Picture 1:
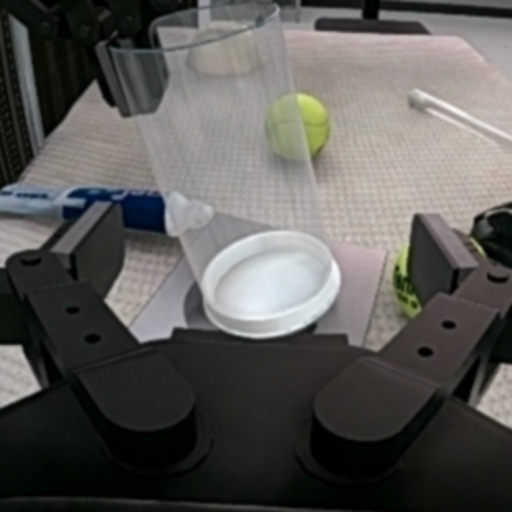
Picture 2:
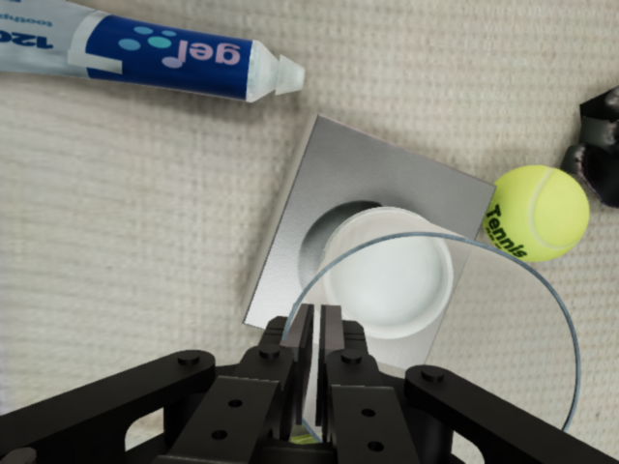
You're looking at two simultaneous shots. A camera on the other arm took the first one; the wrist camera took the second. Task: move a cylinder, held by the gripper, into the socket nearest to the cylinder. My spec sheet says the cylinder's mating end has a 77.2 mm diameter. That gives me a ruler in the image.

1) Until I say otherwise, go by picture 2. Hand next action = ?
Swing the cylinder's tail end 13.9° to the right and 3.2° toward the bottom of the picture, pivoting on its leading end. Move the cylinder 10.5 mm to the left and 1.4 mm toward the top of the picture. Then slide it straight in.
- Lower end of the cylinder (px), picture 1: (271, 288)
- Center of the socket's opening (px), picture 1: (252, 305)
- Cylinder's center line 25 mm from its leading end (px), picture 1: (261, 255)
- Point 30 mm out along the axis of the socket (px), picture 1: (252, 268)
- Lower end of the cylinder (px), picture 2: (385, 271)
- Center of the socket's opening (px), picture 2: (360, 264)
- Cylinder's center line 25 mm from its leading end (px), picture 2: (389, 280)
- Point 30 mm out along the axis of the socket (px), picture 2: (375, 276)
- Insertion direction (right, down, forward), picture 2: [-0.18, -0.16, 0.97]
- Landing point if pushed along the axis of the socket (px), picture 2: (376, 265)
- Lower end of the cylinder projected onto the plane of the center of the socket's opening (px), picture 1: (270, 307)
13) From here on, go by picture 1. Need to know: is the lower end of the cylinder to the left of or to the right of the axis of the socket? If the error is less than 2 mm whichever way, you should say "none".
Right
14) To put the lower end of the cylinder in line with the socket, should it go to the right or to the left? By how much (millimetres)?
10.5 mm left
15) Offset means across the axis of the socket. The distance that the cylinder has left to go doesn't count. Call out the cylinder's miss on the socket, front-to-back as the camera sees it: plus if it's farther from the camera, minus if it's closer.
-1.2 mm
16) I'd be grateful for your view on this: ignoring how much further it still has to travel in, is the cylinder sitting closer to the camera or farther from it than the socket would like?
closer
